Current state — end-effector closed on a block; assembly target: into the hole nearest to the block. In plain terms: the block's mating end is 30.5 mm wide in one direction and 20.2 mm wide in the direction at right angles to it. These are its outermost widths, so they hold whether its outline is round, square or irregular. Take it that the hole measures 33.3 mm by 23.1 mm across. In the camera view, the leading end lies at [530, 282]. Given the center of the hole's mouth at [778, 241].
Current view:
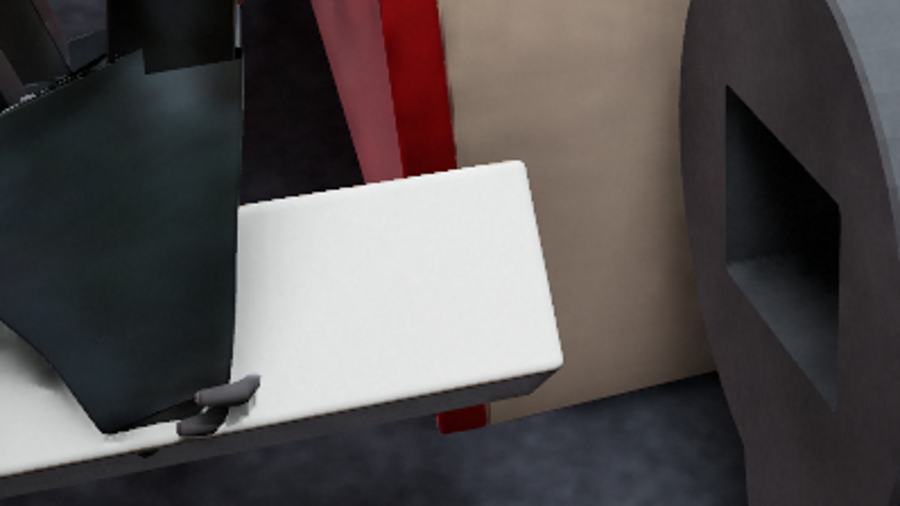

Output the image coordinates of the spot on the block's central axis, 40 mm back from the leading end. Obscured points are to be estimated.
[113, 359]

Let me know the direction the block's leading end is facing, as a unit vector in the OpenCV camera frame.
[0.95, -0.17, 0.27]

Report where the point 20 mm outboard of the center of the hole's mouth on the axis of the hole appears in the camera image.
[592, 271]

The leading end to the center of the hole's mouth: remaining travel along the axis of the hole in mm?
26.3 mm

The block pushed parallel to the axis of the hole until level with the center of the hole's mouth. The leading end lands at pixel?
[777, 242]

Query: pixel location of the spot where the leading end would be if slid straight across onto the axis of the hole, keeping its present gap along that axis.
[531, 281]

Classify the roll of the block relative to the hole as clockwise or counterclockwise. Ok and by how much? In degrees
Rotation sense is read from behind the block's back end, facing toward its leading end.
Counterclockwise, 35°

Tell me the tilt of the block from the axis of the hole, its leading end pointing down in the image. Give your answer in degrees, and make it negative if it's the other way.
-1

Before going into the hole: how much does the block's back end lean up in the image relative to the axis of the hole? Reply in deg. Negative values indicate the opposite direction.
-1

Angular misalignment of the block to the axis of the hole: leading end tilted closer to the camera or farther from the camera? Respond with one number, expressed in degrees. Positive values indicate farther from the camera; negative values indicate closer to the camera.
-5

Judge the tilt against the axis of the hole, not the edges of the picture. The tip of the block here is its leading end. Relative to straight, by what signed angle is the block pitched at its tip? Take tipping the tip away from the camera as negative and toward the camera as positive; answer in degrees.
+5°

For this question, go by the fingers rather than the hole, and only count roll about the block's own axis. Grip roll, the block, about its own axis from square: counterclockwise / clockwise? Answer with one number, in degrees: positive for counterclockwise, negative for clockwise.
19

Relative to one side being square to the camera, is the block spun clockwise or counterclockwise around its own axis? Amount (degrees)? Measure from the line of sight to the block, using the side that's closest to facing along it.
Counterclockwise, 6°
